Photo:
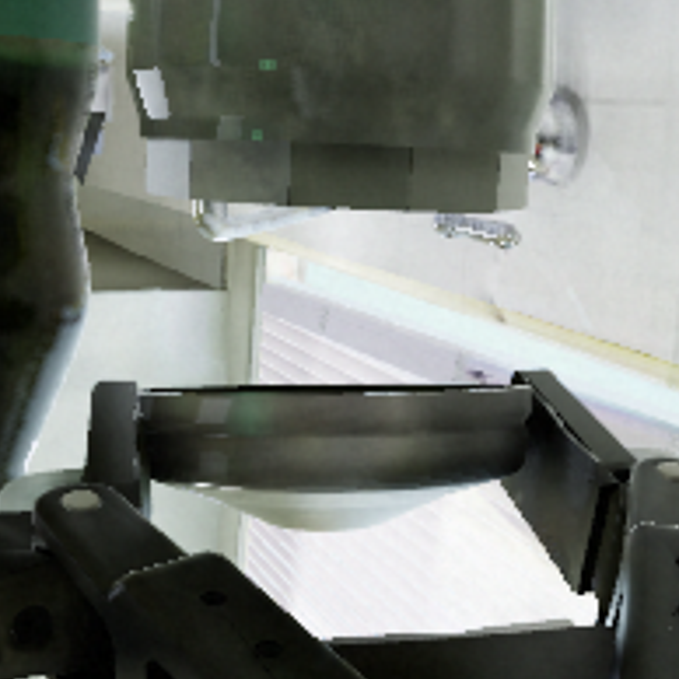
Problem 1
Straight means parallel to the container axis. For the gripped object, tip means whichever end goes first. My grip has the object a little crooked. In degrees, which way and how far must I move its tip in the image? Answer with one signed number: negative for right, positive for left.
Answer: -5°

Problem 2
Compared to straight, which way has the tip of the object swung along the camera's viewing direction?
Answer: Away from the camera

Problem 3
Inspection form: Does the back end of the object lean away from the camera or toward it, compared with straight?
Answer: The back end leans 13° toward the camera.

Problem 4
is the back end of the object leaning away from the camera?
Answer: no
